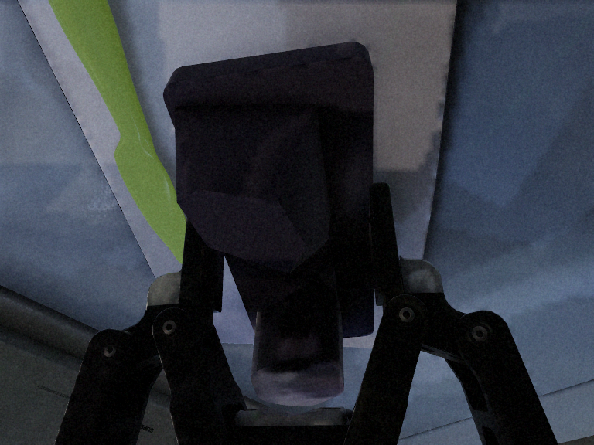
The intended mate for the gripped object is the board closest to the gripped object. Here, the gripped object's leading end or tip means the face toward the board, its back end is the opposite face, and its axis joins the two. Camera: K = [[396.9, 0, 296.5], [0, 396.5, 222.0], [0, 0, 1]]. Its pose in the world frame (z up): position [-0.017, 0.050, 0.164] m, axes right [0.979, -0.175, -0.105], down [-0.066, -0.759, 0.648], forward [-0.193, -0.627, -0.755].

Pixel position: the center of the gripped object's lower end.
(296, 230)

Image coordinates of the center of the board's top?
(262, 183)

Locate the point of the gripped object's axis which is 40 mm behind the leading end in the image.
(294, 318)

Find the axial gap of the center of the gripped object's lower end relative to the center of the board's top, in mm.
32.6 mm

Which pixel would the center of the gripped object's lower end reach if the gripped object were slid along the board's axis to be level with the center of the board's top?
(304, 183)

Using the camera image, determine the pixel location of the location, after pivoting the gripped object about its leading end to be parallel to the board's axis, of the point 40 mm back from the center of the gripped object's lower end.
(284, 311)

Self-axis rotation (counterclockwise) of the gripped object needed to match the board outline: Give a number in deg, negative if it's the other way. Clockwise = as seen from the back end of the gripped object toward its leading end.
-1

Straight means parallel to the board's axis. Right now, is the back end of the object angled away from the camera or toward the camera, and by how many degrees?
Away from the camera, 4 degrees

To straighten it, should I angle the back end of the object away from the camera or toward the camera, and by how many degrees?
Toward the camera, 4 degrees

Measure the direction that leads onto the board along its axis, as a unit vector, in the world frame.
[0.00, 0.00, -1.00]

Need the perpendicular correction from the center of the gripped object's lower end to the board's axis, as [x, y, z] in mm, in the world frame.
[-19.5, 2.4, 0.0]

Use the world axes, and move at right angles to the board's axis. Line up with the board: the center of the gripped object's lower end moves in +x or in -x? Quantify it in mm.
-x, 19.5 mm

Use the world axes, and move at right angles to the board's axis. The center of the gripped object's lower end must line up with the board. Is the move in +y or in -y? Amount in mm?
+y, 2.4 mm

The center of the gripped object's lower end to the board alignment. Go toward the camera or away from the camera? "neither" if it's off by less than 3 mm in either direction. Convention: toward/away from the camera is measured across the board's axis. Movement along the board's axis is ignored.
away

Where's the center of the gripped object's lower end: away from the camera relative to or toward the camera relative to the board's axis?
toward

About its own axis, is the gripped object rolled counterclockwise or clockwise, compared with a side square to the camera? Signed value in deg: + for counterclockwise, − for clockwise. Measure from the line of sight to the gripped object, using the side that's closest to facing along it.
+9
